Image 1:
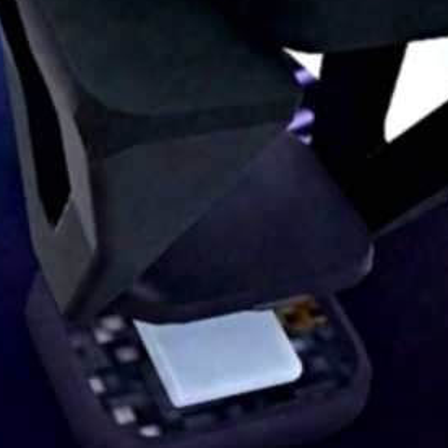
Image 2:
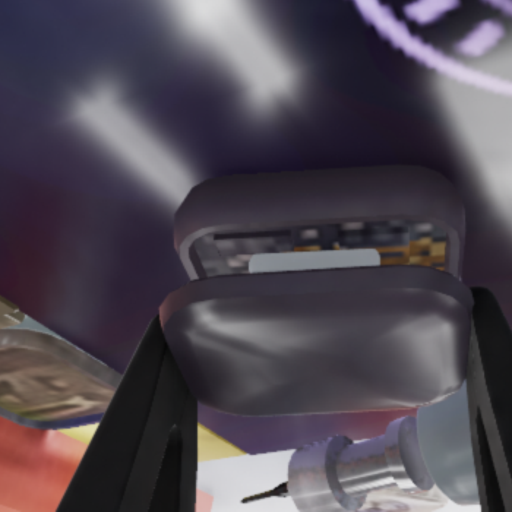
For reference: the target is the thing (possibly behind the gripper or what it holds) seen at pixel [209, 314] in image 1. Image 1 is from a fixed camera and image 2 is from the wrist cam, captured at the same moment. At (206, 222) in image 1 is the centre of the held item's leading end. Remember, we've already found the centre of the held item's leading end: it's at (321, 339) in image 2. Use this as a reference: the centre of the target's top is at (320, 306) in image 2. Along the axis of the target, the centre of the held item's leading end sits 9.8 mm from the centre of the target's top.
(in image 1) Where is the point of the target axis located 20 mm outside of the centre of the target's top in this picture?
(241, 218)
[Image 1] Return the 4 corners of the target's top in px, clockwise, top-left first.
(113, 263), (238, 240), (308, 367), (177, 397)
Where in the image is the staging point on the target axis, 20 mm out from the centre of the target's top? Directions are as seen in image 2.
(319, 430)
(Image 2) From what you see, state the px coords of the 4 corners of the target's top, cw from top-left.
(245, 271), (381, 265), (384, 335), (268, 340)
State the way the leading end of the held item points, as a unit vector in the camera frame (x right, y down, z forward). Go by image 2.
[-0.02, -0.72, 0.69]
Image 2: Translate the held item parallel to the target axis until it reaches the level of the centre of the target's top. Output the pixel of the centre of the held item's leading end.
(321, 279)
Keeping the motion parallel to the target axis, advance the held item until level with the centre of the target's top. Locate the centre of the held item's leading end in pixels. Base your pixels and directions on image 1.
(192, 268)
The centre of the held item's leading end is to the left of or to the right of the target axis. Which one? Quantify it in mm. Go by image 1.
4.4 mm left
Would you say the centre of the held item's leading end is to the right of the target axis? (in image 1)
No
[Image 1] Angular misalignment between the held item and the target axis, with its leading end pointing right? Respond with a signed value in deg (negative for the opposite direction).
3
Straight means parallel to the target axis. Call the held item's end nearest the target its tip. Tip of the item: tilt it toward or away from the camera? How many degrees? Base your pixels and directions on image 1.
Away, 5°
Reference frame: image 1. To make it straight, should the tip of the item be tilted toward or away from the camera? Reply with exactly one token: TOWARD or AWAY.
AWAY
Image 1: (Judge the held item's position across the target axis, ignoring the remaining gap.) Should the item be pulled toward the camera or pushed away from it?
pulled
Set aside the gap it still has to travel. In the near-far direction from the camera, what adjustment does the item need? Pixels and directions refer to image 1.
Move it nearer the camera.
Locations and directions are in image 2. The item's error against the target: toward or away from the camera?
Toward
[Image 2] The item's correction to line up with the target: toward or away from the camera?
Away
